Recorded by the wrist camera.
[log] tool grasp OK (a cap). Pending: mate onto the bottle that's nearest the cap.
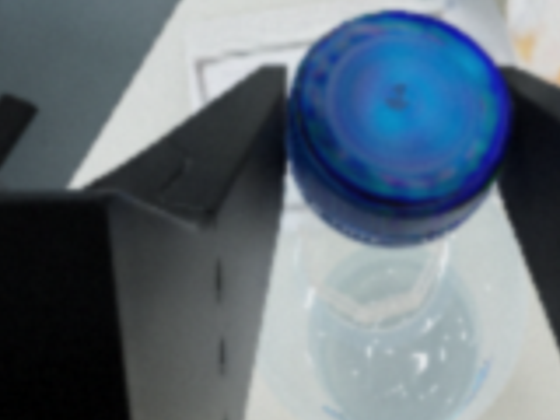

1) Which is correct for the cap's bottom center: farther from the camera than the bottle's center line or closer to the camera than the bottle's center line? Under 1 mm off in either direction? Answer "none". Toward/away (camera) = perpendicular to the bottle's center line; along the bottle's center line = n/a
Farther
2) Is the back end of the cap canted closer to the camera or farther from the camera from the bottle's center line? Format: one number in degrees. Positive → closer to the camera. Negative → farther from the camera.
-1
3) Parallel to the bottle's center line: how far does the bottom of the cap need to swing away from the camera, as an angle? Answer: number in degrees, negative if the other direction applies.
1
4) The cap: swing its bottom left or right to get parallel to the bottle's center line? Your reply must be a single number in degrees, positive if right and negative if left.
9
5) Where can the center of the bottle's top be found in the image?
[370, 234]
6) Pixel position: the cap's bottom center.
[390, 144]
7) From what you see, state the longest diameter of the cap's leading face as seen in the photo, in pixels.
208 px
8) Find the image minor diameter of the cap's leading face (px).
191 px
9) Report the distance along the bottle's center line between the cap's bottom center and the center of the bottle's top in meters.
Unclear from nearly end-on: probably 0.0150 to 0.0290 m. A look from the side would settle it.
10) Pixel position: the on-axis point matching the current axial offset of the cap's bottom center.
[360, 194]
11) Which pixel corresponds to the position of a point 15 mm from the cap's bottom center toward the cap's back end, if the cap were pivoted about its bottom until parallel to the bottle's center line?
[386, 106]
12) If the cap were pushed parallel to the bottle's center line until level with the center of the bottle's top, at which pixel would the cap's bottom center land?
[395, 192]
